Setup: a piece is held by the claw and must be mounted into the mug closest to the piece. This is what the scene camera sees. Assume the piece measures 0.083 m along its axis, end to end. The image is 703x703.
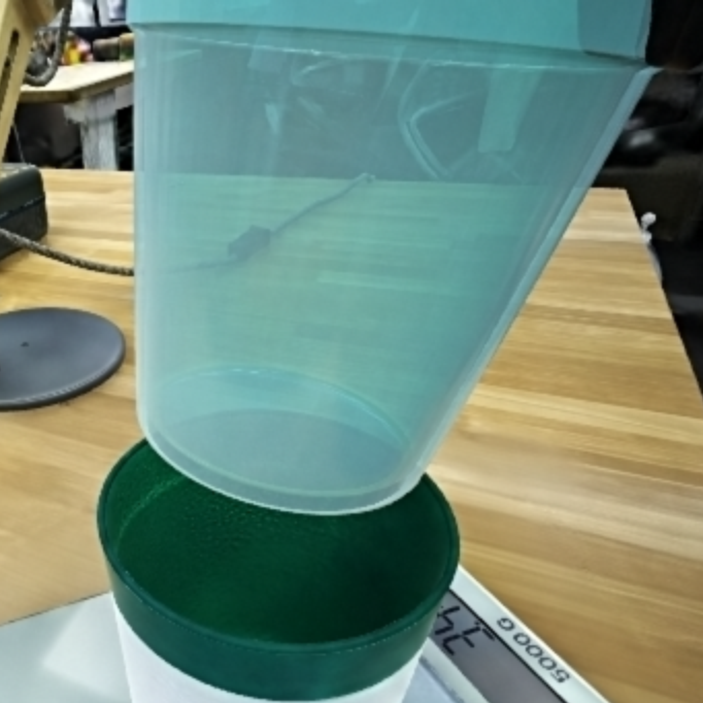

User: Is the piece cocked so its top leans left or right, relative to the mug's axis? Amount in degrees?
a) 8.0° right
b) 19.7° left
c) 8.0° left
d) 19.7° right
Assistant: a

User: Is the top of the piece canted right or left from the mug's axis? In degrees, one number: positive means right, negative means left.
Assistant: 8.0

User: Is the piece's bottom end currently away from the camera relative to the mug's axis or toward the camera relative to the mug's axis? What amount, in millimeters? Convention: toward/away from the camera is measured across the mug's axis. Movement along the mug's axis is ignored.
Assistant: 0 mm

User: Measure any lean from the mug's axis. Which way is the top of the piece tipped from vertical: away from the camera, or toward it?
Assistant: away

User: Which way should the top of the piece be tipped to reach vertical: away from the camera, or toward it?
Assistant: toward

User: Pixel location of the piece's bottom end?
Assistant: (273, 431)

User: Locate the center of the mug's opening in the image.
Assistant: (267, 502)

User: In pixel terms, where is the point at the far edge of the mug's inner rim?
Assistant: (273, 411)

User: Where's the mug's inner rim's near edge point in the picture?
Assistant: (256, 639)

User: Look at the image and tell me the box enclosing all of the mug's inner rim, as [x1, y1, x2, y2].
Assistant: [104, 411, 451, 640]

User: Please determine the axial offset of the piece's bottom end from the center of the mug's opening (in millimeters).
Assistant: 19 mm

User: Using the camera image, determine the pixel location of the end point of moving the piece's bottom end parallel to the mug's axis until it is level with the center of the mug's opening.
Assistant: (268, 502)

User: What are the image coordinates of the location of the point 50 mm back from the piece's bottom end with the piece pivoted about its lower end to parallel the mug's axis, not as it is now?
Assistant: (292, 175)
